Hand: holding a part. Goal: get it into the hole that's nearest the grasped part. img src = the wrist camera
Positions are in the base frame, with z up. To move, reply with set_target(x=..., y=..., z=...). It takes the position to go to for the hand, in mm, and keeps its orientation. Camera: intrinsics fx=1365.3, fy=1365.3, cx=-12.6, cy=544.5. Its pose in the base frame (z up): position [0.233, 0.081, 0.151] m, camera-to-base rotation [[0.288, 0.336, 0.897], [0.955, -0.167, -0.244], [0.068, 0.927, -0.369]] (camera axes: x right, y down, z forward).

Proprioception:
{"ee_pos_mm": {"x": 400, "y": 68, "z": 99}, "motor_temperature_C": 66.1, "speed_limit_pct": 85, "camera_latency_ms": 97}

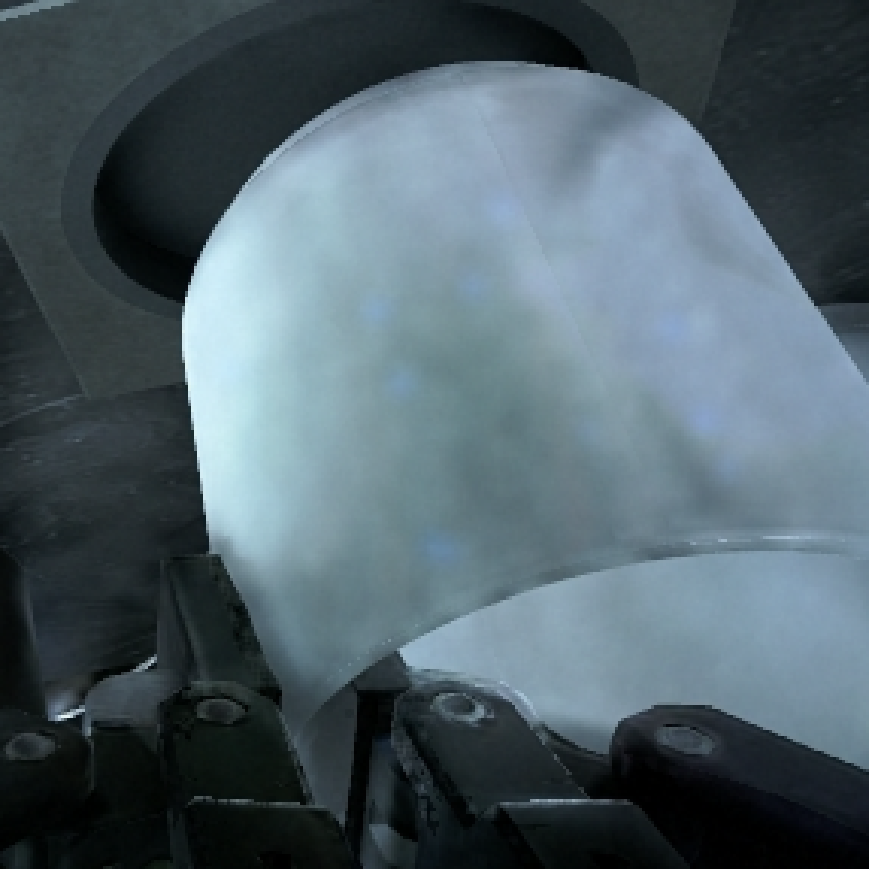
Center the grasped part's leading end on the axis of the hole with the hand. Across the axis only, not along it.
set_target(x=399, y=57, z=99)
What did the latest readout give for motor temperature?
66.1 C
